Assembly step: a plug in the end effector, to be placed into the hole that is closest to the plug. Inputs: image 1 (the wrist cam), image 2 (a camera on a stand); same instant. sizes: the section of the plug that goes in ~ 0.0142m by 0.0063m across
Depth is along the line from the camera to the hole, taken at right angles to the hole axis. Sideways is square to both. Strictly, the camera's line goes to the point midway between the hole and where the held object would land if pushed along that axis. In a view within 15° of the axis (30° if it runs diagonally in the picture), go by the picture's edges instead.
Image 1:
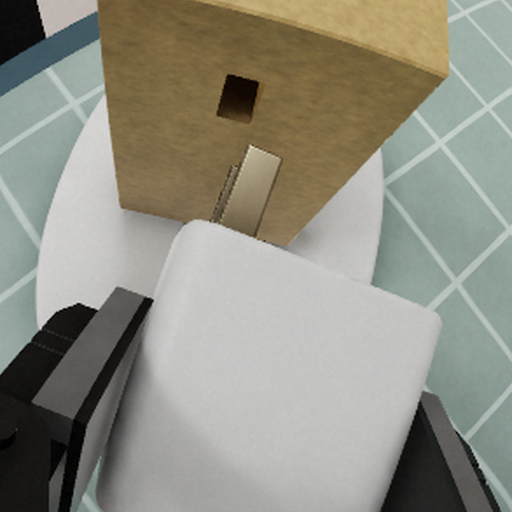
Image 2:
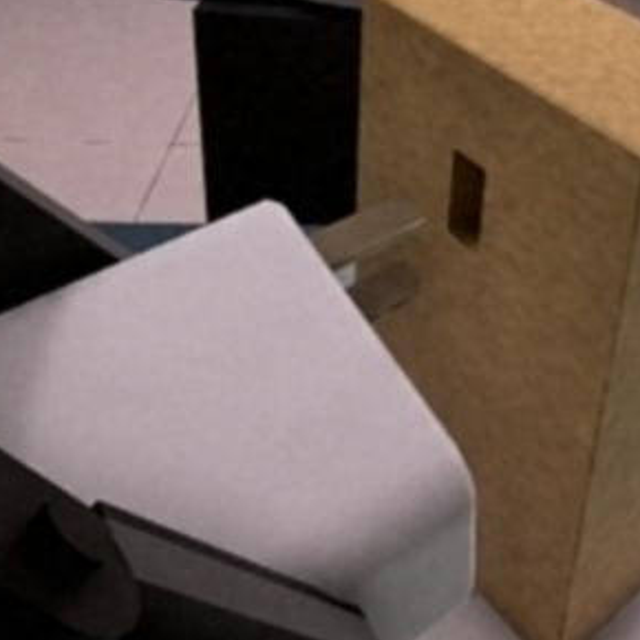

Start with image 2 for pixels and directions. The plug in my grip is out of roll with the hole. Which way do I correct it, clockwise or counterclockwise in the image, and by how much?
Counterclockwise, by 5°.
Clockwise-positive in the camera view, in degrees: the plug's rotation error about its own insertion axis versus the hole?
5°
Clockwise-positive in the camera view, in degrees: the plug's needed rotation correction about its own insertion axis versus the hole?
-5°
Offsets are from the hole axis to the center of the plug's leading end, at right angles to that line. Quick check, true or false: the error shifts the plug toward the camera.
True
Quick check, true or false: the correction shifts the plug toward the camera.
False
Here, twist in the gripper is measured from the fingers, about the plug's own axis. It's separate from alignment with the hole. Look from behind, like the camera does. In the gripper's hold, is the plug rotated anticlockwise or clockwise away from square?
It's rotated clockwise by 7 degrees.
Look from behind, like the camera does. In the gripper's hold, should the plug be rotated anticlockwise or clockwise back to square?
It should be rotated anticlockwise by 7 degrees.
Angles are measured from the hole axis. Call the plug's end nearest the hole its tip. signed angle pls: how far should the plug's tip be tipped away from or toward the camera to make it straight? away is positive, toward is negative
+11°
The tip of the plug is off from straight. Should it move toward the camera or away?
away
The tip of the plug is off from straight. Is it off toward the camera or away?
toward
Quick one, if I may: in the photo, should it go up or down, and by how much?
Up, 2 mm
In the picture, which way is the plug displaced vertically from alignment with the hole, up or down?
Down
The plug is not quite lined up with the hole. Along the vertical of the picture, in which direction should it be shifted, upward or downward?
Upward
